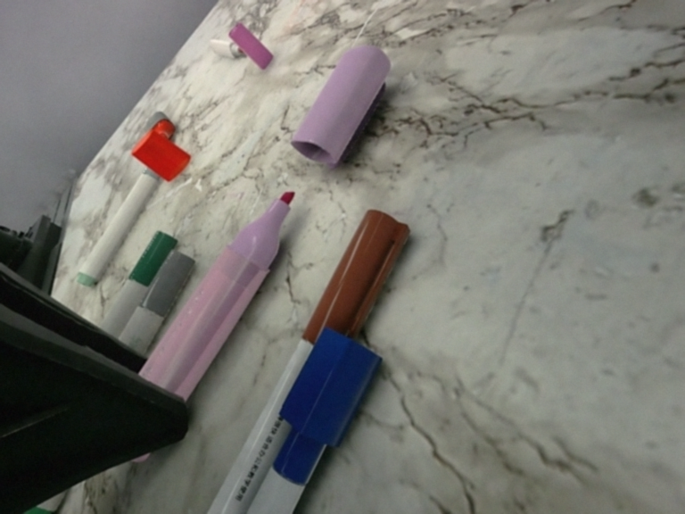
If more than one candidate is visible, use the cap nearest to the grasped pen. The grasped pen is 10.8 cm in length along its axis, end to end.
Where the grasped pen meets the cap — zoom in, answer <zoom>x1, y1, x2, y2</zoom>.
<zoom>230, 110, 370, 250</zoom>
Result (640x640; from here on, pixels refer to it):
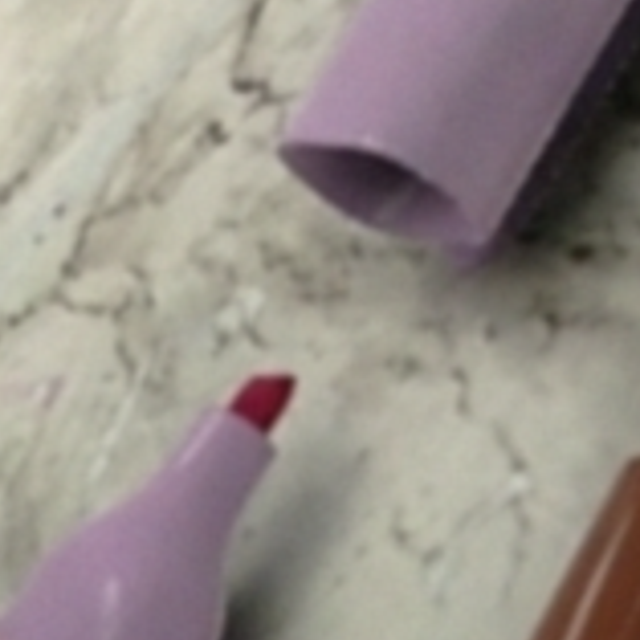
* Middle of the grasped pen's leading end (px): (282, 372)
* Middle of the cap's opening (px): (379, 194)
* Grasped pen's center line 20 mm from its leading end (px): (152, 569)
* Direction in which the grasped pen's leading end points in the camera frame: [0.53, -0.84, 0.14]
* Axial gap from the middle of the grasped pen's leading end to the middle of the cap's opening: 16.1 mm
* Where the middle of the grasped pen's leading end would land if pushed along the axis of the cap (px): (377, 211)

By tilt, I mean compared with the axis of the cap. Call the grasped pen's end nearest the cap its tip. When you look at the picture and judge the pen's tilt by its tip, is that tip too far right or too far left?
The tip is too far right.

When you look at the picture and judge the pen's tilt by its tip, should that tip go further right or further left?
The tip should go further left.

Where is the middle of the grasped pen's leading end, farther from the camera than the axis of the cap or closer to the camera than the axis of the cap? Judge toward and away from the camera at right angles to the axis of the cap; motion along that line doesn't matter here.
Farther

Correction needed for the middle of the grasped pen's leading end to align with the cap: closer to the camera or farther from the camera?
Closer

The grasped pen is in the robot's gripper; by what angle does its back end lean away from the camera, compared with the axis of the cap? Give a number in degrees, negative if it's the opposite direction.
-1.2
